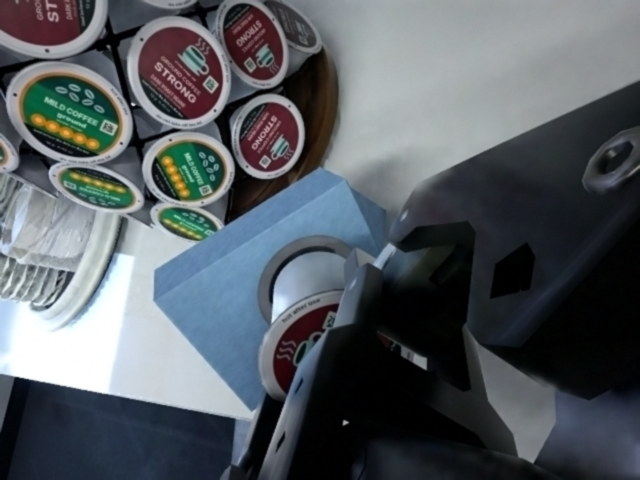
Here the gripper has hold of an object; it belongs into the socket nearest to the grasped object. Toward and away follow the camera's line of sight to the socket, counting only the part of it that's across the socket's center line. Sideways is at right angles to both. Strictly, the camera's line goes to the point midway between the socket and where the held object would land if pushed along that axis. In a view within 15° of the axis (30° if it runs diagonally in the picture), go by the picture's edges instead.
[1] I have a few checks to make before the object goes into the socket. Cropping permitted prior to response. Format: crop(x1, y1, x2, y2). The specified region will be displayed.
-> crop(250, 210, 410, 370)
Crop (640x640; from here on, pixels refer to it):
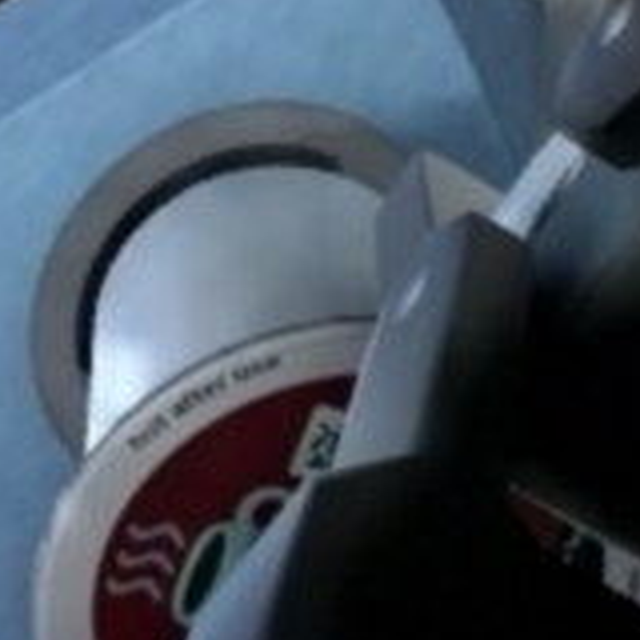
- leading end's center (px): [268, 318]
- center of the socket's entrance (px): [252, 315]
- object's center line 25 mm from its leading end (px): [310, 457]
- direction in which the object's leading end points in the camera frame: [-0.15, -0.38, 0.91]
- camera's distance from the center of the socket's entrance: 17.3 cm
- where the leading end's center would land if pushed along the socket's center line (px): [245, 290]
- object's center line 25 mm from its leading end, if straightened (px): [366, 438]

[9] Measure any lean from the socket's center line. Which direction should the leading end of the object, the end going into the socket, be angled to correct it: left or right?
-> left

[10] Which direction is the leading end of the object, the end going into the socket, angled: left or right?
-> right

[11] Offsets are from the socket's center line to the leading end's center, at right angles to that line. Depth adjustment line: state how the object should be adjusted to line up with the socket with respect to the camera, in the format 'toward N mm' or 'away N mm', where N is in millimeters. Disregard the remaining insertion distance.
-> away 3.1 mm

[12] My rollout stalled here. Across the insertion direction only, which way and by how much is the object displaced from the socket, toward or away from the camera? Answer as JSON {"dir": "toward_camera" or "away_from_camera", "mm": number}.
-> {"dir": "toward_camera", "mm": 3.1}
